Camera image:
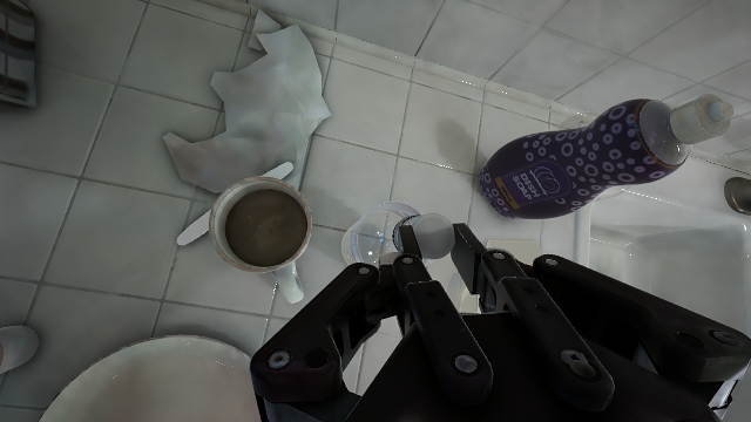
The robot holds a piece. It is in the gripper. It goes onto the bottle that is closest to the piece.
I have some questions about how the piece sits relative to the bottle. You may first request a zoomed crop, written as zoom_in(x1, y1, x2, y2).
zoom_in(360, 180, 480, 300)
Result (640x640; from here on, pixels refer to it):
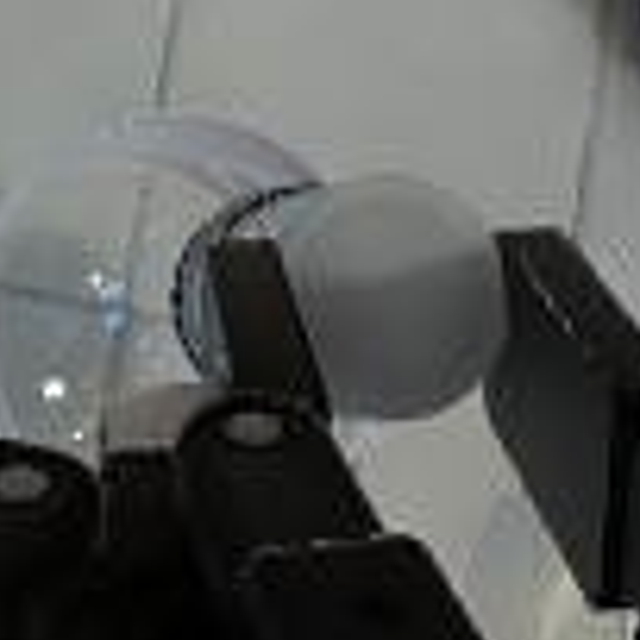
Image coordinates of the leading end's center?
(364, 302)
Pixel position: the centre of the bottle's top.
(322, 291)
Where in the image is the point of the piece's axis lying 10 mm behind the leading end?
(383, 297)
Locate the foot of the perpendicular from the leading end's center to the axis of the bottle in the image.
(359, 283)
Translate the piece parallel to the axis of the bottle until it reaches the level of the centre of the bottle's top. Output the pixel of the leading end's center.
(326, 309)
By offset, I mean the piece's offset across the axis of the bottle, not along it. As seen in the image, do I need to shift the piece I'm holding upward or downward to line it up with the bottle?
upward
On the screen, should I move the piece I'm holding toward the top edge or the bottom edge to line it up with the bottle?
top
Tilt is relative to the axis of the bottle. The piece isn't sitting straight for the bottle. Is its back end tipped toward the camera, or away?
Toward
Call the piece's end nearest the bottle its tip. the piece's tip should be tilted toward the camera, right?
yes
